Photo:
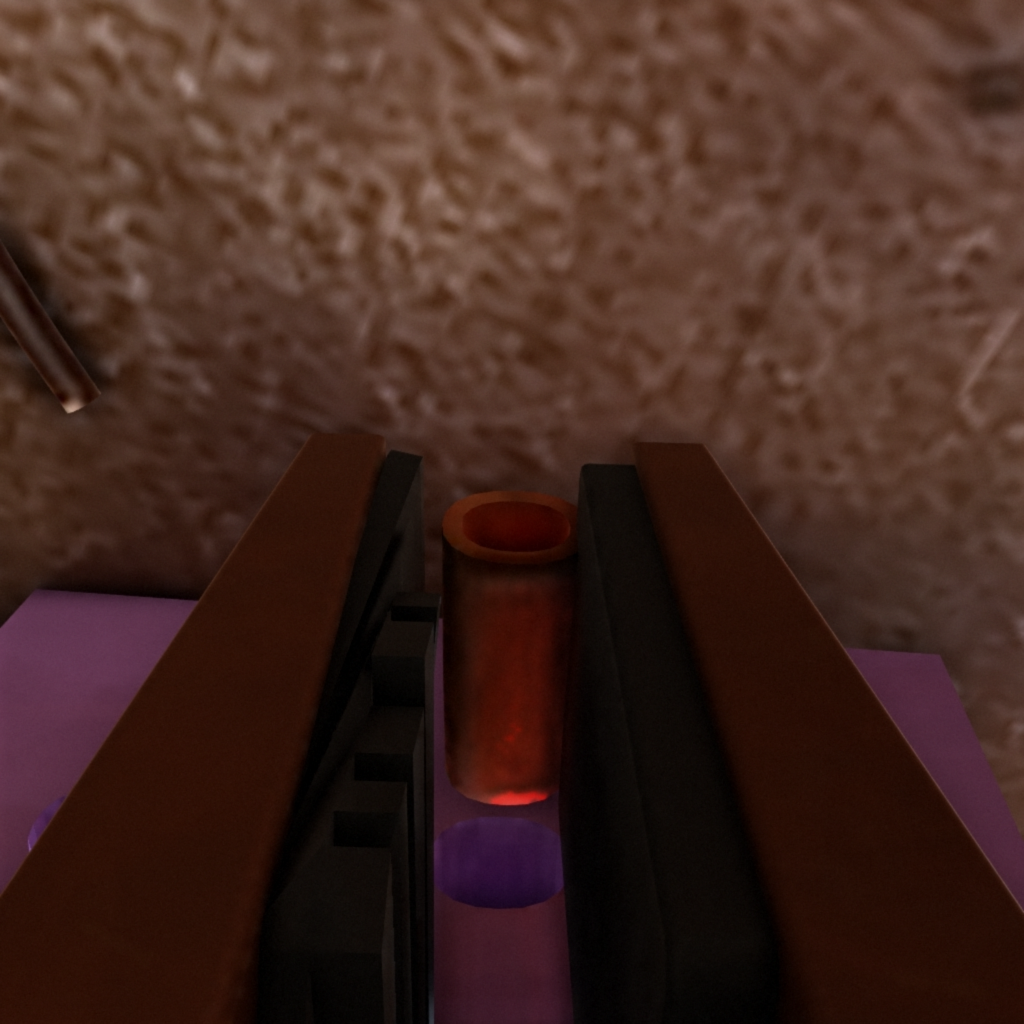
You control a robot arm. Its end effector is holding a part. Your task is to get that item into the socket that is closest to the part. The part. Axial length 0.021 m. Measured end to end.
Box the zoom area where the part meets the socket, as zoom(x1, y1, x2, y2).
zoom(160, 404, 780, 1024)
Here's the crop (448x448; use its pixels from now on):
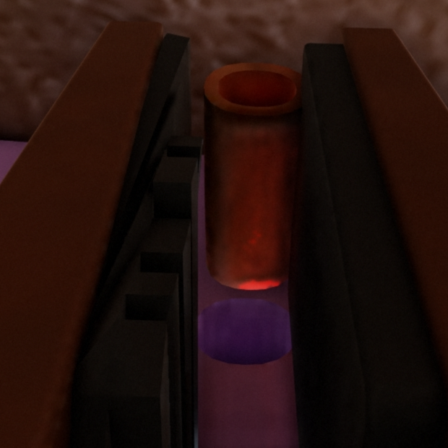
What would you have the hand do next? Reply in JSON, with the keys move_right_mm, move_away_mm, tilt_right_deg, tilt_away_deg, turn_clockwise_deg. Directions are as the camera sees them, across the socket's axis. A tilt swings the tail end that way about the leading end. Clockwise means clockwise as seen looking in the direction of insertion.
{"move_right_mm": -0.3, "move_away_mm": 0.1, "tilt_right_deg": 0, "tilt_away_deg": 8, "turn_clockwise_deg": 0}
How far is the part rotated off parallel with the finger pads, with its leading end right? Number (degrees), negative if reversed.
0
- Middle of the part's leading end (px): (250, 260)
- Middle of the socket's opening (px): (245, 329)
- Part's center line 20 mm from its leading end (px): (256, 94)
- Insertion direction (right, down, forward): [-0.03, 0.88, 0.47]
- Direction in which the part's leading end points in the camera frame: [-0.03, 0.81, 0.59]
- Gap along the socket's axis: 9.3 mm
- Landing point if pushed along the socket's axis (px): (248, 330)
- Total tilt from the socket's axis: 8 degrees
